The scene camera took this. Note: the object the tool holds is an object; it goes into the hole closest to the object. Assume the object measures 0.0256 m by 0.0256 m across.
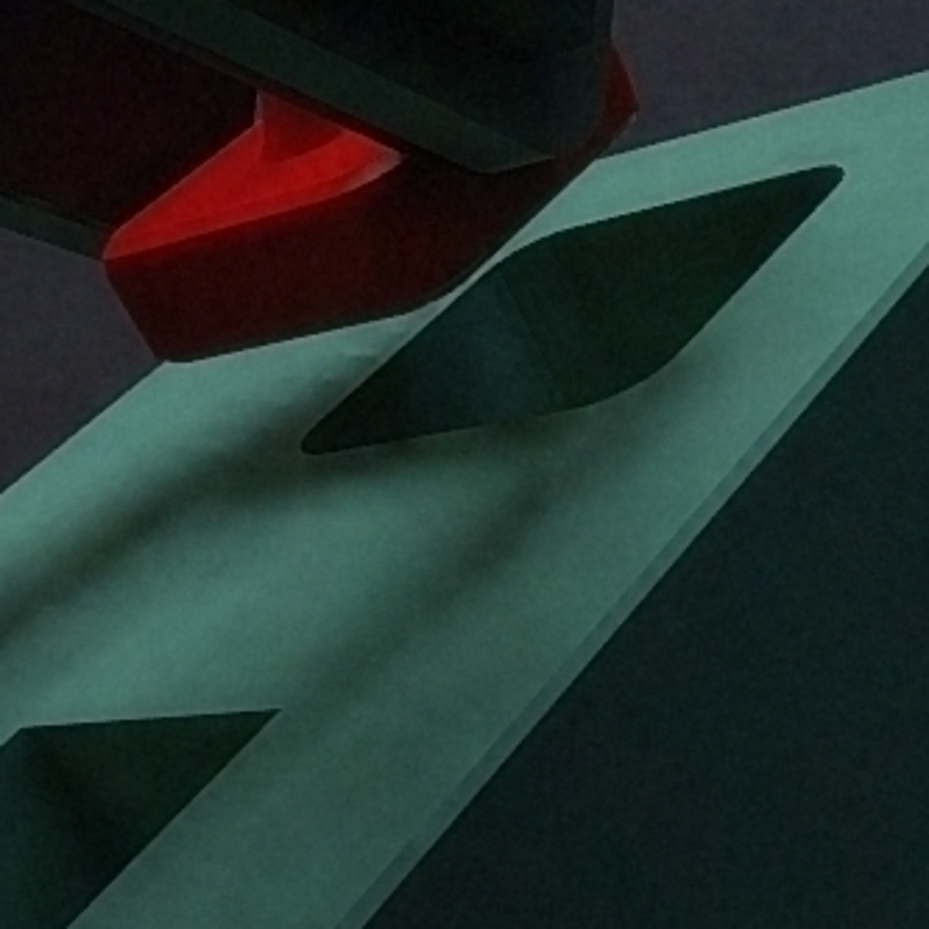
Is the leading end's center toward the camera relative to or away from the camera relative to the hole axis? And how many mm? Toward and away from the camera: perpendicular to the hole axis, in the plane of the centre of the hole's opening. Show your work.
Leading end at (403, 240), hole at (570, 308)
Gap along the axis ≈ 8.7 mm
Pushed straight in, it lands at (469, 366)
Its miss has a component of 6.0 px toward the camera
Scale that way ≈ 4.57 px/mm
Offset = 6.0 / 4.57 = 1.3 mm
=> Toward, 1.3 mm

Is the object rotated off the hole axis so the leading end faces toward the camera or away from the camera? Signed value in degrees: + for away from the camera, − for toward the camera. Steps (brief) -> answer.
If it were straight, the object would be seen about 77° from end-on
It's seen about 76° from end-on
Its back end leans 77 - 76 = 1° toward the camera, so its leading end points away from the camera
=> 1

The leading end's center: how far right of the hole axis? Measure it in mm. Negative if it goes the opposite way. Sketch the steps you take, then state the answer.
Leading end at (403, 240), hole at (570, 308)
Gap along the axis ≈ 8.7 mm
Pushed straight in, it lands at (469, 366)
Its miss has a component of 116.6 px left
Scale that way ≈ 16.12 px/mm
Offset = 116.6 / 16.12 = 7.2 mm
=> -7.2
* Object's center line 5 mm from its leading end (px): (363, 165)
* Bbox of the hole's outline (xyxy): [272, 153, 869, 462]
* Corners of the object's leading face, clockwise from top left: (137, 381), (373, 182), (670, 99), (442, 314)
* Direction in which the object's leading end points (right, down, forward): [0.41, 0.78, 0.47]
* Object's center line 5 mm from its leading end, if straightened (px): (364, 164)
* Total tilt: 1°
